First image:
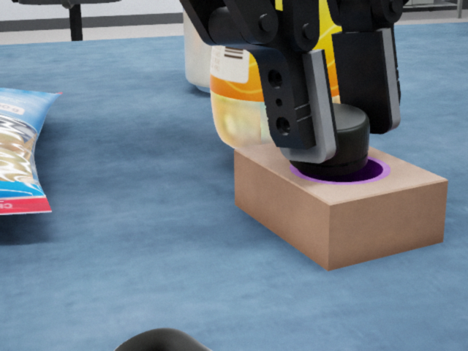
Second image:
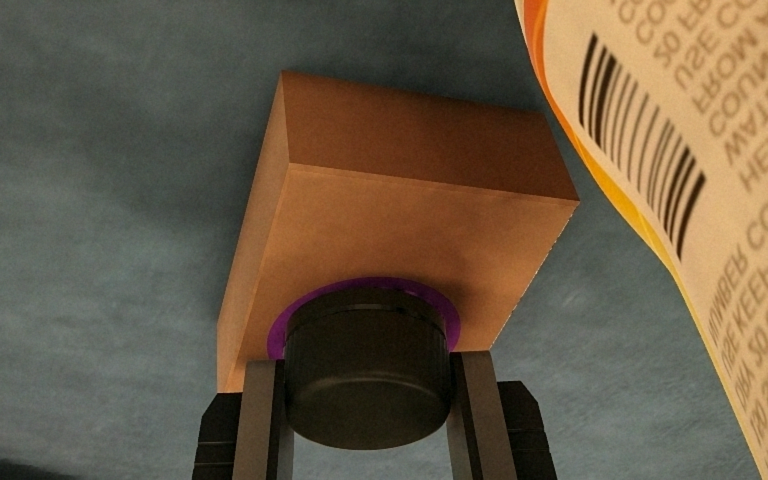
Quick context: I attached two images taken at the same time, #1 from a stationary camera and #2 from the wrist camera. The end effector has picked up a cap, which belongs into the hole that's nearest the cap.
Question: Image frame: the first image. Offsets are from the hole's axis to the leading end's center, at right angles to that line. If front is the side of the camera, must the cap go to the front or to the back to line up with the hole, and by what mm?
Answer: To the front, 4 mm.
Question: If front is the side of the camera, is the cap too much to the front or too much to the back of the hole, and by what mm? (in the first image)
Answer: Too much to the back, 4 mm.
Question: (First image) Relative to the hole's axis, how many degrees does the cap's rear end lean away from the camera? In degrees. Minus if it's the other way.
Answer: -8
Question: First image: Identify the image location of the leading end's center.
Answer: (328, 158)
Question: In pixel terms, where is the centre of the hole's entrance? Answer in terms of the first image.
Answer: (339, 167)
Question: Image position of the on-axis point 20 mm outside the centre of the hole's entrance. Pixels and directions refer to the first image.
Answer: (341, 114)
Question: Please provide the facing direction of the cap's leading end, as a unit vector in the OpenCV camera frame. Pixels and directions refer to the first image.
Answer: [0.04, 0.89, 0.45]
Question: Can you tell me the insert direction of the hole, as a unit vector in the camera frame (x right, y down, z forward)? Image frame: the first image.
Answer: [0.02, 0.94, 0.33]
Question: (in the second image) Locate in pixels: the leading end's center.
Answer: (365, 331)
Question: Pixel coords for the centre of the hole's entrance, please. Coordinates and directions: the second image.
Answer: (364, 340)
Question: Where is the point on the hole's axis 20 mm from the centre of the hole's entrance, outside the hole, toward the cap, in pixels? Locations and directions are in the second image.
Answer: (378, 434)
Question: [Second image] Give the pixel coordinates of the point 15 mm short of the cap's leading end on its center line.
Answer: (366, 406)
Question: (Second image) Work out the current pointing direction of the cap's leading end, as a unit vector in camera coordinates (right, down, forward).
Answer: [-0.02, -0.79, 0.62]
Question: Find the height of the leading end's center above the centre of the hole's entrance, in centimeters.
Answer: 0.2 cm
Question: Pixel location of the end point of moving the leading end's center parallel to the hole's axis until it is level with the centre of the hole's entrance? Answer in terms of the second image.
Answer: (364, 322)
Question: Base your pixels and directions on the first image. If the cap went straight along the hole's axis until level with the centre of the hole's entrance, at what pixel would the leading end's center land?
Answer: (327, 164)
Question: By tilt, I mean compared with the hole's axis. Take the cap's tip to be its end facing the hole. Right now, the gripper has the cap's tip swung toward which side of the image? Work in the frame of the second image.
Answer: Right
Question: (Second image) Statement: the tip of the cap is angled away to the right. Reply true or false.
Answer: true
